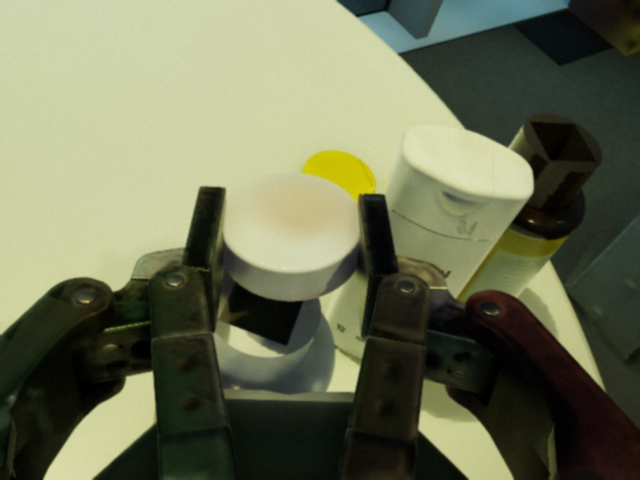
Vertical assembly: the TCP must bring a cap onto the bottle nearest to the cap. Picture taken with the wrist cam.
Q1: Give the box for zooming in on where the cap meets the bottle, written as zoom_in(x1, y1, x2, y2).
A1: zoom_in(140, 120, 410, 390)
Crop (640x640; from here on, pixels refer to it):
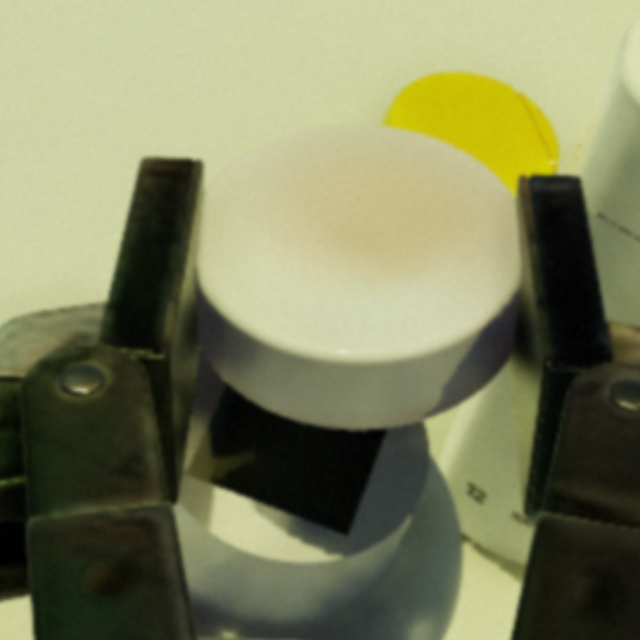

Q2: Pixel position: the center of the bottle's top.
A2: (294, 437)

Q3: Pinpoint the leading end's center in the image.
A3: (358, 304)

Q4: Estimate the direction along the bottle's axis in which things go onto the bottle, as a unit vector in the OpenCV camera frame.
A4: [-0.23, 0.61, 0.76]

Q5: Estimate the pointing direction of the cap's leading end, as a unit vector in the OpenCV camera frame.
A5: [-0.04, 0.70, 0.71]

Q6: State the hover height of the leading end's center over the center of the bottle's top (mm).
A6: 16.9

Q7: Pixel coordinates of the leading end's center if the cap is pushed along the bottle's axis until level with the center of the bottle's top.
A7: (331, 382)

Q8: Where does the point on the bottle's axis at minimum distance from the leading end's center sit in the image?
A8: (319, 360)

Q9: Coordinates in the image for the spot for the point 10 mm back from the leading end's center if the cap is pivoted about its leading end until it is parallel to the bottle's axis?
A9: (375, 252)

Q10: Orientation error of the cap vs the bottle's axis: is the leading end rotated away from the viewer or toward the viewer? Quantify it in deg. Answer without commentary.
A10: 4° toward

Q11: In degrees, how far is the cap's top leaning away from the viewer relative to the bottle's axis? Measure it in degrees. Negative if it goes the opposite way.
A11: +4

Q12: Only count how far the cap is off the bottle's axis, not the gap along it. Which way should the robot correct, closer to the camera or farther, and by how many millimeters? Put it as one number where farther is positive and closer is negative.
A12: -9.8 mm

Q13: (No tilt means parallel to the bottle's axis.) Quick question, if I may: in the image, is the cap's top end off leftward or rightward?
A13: It is off 12° leftward.

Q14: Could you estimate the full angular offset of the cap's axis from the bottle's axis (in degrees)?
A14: 12
